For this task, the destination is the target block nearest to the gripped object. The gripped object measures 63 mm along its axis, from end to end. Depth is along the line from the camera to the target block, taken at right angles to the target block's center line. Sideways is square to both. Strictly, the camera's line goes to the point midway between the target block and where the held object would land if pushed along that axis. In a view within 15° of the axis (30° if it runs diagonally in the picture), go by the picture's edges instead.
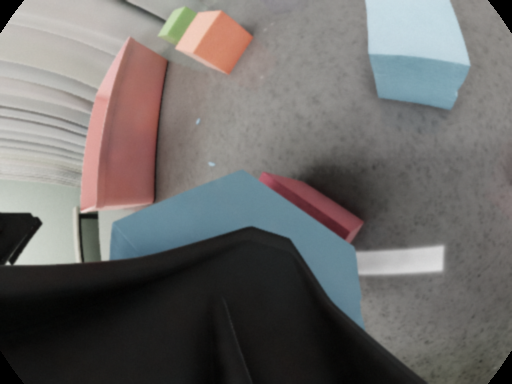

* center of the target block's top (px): [274, 243]
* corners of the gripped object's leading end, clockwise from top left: [241, 167], [355, 246], [278, 318], [194, 258]
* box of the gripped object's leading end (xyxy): [194, 167, 355, 318]
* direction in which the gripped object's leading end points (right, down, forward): [0.34, -0.23, 0.91]
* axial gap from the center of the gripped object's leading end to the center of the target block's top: 18 mm
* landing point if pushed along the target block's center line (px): [281, 249]
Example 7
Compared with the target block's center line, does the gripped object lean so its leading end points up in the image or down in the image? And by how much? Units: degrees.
up, 21°
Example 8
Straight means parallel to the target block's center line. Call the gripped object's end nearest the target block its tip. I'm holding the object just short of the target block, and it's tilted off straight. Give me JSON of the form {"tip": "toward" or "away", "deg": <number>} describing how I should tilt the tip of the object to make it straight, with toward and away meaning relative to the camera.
{"tip": "toward", "deg": 8}
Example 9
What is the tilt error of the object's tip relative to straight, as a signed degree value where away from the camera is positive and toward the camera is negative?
+8°
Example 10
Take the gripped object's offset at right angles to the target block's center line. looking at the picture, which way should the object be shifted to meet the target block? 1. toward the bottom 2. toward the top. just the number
2
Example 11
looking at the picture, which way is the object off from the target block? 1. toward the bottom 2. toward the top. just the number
1
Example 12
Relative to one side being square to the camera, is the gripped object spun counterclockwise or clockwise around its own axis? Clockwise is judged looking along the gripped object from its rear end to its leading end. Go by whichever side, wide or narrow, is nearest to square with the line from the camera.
clockwise
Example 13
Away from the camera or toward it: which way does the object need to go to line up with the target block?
away
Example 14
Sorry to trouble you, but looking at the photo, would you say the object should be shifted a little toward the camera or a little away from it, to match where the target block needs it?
away
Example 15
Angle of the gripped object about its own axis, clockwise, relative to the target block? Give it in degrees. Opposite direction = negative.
6
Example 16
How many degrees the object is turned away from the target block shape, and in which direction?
6° clockwise
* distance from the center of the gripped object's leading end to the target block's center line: 6 mm
